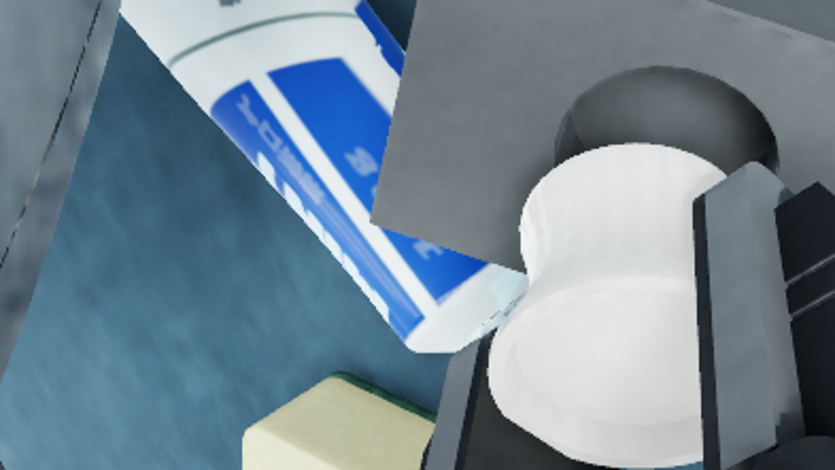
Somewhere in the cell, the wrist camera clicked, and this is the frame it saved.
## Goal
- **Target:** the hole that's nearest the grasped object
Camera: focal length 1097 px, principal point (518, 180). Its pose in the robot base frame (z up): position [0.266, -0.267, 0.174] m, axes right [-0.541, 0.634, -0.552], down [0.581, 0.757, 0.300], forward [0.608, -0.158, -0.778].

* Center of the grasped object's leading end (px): (634, 231)
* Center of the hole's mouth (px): (664, 163)
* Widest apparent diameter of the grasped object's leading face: 230 px
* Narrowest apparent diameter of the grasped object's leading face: 164 px
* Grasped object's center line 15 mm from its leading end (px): (637, 329)
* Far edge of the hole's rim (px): (650, 249)
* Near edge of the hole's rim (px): (680, 67)
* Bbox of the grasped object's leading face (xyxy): [520, 143, 750, 308]
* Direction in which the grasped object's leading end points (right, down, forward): [0.06, -0.66, 0.75]
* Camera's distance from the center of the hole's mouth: 14.2 cm
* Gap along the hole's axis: 15.4 mm
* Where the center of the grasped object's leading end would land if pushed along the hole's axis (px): (647, 156)
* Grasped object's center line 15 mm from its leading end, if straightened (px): (619, 319)

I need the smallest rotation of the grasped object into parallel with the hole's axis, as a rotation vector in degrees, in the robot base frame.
[9, 0, 0]

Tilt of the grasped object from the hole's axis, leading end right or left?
Left

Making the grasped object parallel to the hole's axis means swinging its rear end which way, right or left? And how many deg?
8° left

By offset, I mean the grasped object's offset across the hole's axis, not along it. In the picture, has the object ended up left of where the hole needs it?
Yes

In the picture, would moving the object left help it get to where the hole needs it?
No

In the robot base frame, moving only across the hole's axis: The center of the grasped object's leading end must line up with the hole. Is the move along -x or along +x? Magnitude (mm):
0.6 mm -x

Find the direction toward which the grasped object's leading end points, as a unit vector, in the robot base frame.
[0.04, -0.58, -0.81]

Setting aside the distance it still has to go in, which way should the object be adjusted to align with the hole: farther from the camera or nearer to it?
Farther

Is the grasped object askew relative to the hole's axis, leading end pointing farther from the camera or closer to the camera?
Closer
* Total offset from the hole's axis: 2.4 mm
